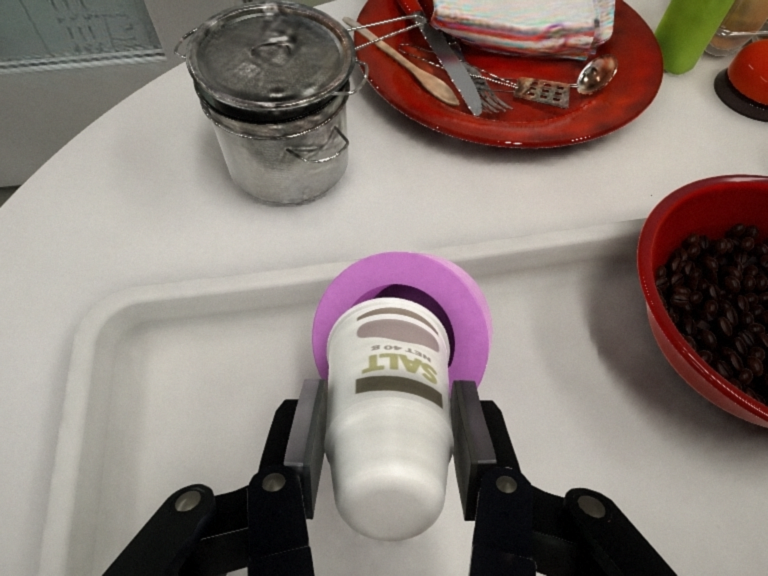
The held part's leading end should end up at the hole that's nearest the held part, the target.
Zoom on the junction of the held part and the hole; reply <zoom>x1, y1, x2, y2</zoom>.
<zoom>180, 206, 550, 576</zoom>
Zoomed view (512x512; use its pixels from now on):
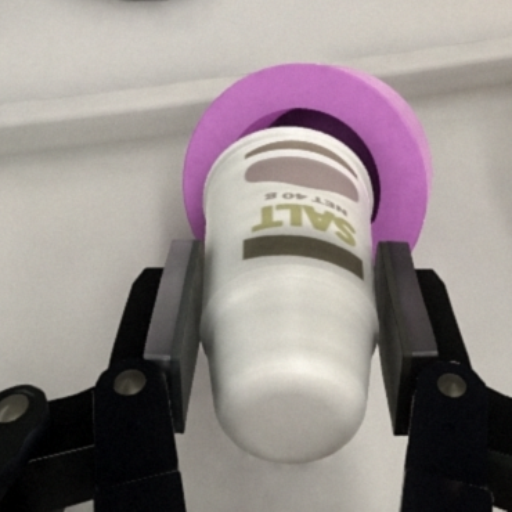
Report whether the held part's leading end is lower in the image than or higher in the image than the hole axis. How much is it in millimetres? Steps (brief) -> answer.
Leading end at [287, 199], hole at [299, 188]
Gap along the axis ≈ 13.1 mm
Pushed straight in, it lands at [298, 191]
Its miss has a component of 2.9 px down in the image
Scale that way ≈ 3.44 px/mm
Offset = 2.9 / 3.44 = 0.8 mm
=> lower, 0.8 mm
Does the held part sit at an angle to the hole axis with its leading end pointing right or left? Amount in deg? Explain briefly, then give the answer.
Leading end at [287, 199]
50 mm back along its center line: [289, 337]
If it were straight, that would be at [229, 242]
The difference has a component of 52.3 px right
At about 4.72 px/mm, that's 52.3 / 4.72 = 11.1 mm
Its back end leans asin(11.1 / 50) = 13° that way, so its leading end points left
=> left, 13°
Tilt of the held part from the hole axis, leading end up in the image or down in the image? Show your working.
Leading end at [287, 199]
50 mm back along its center line: [289, 337]
If it were straight, that would be at [229, 242]
The difference has a component of 98.8 px down in the image
At about 4.81 px/mm, that's 98.8 / 4.81 = 20.5 mm
Its back end leans asin(20.5 / 50) = 24° that way, so its leading end points up in the image
=> up
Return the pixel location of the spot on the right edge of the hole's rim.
[380, 192]
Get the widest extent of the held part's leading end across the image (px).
168 px
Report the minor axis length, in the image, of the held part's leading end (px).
139 px
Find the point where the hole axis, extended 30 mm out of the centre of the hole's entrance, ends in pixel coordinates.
[272, 208]
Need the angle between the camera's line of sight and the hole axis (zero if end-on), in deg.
16°
